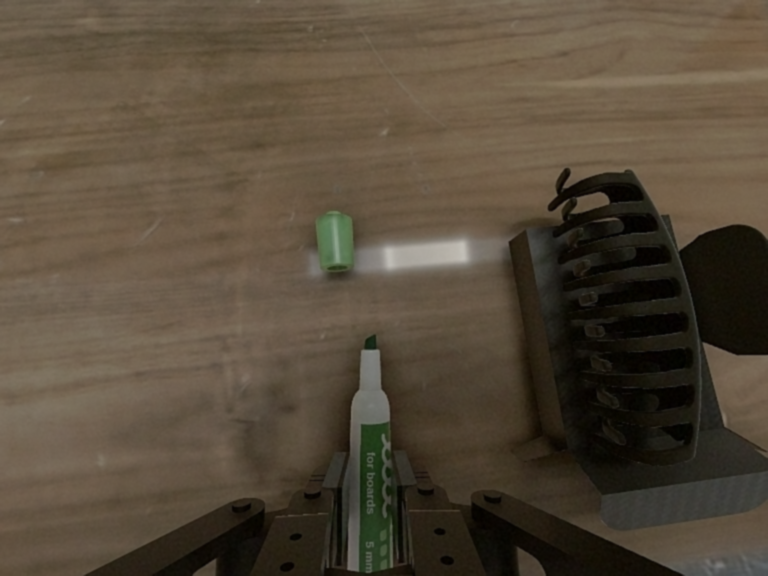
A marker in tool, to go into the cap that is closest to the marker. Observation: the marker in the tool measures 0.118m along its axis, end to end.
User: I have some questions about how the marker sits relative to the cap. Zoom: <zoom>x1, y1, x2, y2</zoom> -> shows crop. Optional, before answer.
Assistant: <zoom>270, 250, 470, 450</zoom>
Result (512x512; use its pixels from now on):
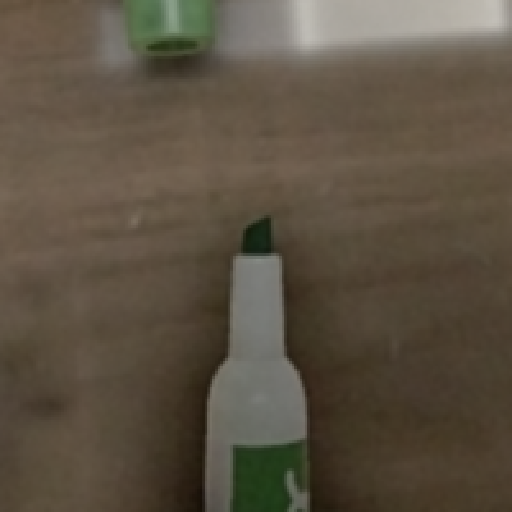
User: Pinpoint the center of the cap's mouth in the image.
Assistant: (172, 46)
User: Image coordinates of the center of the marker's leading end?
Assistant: (261, 215)
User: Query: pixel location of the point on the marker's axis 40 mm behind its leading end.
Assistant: (262, 466)
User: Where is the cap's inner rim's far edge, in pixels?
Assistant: (174, 51)
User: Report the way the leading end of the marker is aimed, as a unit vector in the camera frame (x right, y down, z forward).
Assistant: [-0.01, -0.99, 0.16]
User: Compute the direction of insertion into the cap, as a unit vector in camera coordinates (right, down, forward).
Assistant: [-0.10, -0.98, 0.16]
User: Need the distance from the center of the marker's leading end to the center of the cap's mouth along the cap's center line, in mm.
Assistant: 31.7 mm
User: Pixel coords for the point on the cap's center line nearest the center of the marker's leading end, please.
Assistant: (186, 223)
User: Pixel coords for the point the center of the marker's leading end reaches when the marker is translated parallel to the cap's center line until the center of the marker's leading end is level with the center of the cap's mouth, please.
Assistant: (245, 33)
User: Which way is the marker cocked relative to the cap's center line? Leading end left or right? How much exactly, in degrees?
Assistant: right, 5 degrees
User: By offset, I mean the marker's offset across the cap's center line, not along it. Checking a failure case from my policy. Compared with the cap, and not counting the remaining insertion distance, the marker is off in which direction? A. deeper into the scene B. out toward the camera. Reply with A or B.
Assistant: B
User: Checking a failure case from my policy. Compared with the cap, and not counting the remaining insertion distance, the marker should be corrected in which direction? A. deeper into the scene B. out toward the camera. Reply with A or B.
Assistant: A
